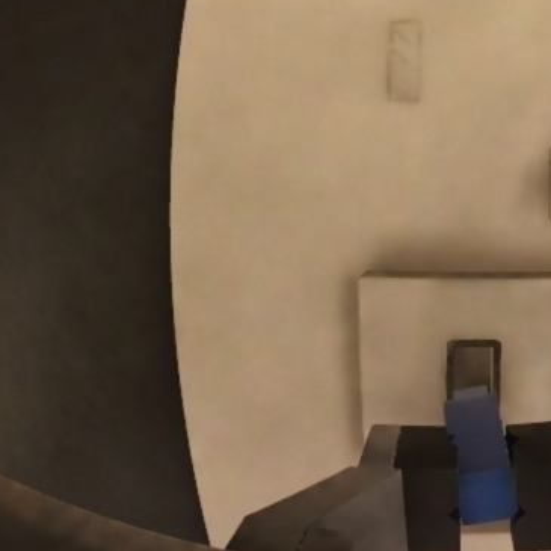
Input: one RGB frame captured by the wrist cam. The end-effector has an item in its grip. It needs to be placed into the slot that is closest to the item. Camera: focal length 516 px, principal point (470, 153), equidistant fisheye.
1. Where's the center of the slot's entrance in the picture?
(473, 390)
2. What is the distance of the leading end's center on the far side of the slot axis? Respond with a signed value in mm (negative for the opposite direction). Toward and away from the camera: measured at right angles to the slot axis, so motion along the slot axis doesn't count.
4
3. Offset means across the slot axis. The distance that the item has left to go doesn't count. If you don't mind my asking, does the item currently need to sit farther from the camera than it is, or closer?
closer
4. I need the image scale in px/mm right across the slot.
4.6
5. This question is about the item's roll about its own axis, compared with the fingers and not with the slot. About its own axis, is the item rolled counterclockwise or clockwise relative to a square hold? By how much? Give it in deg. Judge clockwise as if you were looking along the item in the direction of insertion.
10° counterclockwise
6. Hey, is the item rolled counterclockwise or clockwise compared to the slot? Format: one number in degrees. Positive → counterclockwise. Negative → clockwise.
11
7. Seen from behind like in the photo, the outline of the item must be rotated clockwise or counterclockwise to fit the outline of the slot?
clockwise
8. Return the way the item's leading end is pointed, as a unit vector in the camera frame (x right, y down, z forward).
[-0.03, 0.10, 0.99]
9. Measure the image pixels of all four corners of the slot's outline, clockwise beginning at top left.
(453, 346), (494, 346), (492, 430), (453, 431)
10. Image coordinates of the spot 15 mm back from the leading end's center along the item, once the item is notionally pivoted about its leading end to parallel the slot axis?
(482, 465)
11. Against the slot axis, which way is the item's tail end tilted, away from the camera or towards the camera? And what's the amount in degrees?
2° towards
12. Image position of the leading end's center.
(478, 428)
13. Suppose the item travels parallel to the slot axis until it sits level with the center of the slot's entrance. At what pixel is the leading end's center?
(476, 405)
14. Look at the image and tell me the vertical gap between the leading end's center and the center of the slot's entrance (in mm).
12
